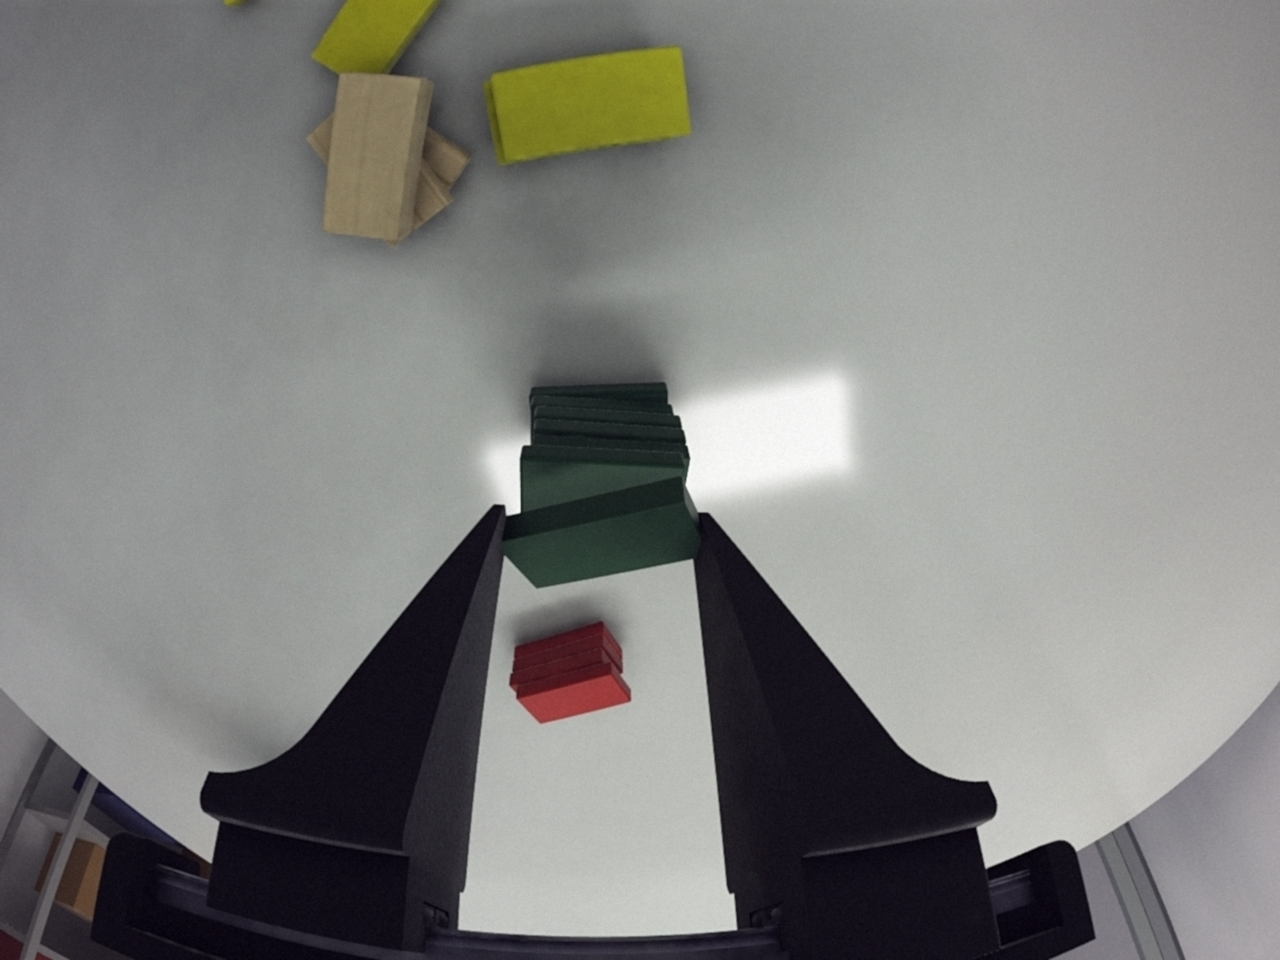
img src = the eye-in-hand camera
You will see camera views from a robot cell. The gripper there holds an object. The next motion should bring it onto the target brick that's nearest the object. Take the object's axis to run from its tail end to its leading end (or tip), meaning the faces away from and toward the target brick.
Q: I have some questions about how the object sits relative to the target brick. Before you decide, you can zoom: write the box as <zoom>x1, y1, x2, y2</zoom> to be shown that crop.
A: <zoom>460, 360, 770, 670</zoom>
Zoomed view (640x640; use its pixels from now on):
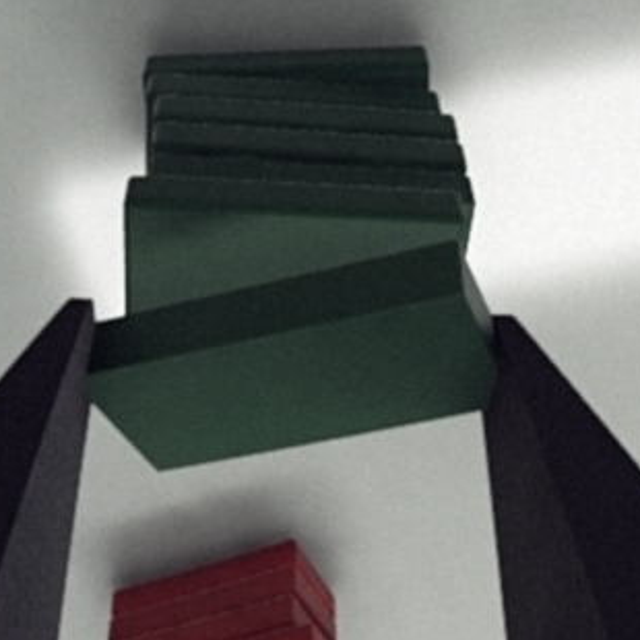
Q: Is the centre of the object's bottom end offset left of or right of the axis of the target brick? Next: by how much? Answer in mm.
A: 0.5 mm right
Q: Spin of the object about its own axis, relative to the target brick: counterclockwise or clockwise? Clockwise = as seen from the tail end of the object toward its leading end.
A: counterclockwise
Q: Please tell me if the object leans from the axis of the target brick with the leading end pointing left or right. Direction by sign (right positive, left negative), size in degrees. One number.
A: 1
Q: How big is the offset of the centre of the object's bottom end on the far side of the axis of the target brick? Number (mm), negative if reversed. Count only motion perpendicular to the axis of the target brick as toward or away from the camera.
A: -9.2
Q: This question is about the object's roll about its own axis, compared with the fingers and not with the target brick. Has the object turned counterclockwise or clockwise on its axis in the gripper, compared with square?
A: counterclockwise
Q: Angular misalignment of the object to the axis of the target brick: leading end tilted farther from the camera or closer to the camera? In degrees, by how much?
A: 16° closer
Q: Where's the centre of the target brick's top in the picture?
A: (289, 281)
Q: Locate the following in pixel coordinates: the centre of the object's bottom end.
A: (294, 339)
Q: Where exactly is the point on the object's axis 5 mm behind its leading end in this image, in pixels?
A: (293, 378)
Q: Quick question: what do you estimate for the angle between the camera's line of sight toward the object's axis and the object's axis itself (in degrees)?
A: 55
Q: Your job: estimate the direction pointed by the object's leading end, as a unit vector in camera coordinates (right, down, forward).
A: [-0.03, -0.78, 0.63]
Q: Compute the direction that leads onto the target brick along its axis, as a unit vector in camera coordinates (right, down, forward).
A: [-0.05, -0.57, 0.82]
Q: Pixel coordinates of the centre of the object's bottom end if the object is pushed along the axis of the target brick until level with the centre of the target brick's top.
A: (293, 220)
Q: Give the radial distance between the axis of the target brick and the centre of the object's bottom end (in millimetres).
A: 9.2
